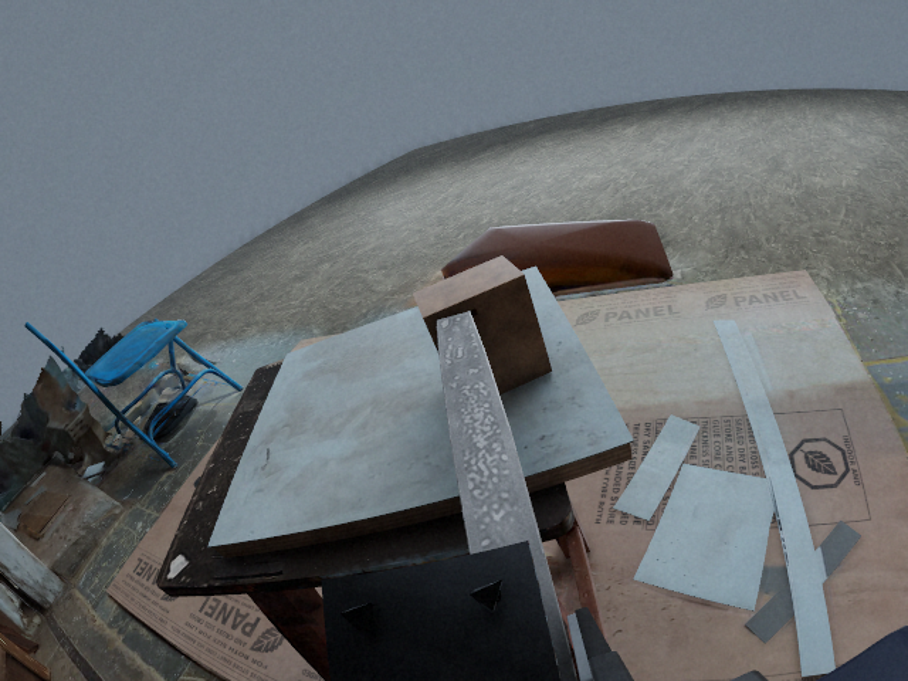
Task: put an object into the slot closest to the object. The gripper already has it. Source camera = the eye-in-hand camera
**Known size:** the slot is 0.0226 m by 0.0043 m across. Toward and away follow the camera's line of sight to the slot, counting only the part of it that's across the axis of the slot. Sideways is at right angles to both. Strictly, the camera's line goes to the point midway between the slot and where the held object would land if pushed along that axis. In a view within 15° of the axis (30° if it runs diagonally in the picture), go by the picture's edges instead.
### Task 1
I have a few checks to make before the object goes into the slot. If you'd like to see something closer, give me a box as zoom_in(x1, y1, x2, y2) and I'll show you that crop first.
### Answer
zoom_in(380, 270, 560, 450)
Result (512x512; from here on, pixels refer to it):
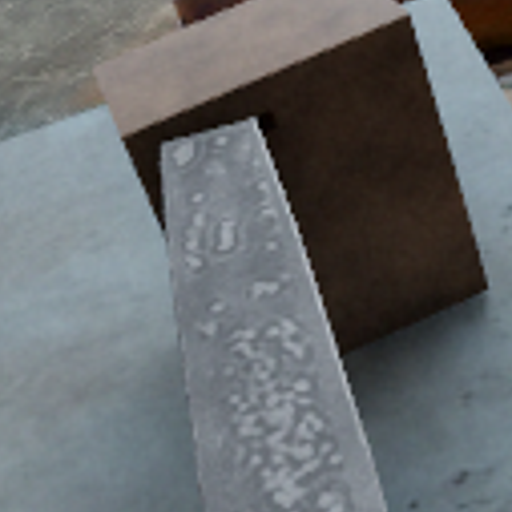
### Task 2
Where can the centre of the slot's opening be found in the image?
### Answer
x=223, y=141
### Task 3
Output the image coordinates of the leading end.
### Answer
x=208, y=136
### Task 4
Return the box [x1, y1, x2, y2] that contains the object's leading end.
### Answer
[157, 117, 258, 155]
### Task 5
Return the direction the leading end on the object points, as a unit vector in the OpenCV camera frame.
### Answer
[-0.16, -0.69, 0.70]
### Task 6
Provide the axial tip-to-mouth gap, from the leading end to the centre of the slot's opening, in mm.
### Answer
3.4
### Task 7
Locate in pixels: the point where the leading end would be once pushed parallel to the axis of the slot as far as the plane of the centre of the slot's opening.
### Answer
x=204, y=129
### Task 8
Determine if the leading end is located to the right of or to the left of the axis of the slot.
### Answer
Left
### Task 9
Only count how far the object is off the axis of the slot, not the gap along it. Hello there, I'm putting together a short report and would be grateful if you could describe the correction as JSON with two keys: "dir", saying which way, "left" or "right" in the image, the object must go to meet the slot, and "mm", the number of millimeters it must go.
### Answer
{"dir": "right", "mm": 2.2}
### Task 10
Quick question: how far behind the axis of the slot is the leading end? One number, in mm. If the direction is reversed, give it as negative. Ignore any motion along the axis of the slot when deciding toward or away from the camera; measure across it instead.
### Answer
-4.3
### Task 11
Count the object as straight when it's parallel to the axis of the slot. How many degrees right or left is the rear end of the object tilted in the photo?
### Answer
11° left.
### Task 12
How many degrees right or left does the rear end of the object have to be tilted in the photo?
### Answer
11° right.
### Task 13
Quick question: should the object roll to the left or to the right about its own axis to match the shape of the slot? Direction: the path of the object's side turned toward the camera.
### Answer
Left
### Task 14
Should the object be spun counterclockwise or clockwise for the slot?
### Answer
Counterclockwise
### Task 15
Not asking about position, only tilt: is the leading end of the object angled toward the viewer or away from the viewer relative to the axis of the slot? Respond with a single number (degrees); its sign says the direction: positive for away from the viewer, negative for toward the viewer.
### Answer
-14
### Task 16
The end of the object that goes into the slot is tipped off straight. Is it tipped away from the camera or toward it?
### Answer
toward
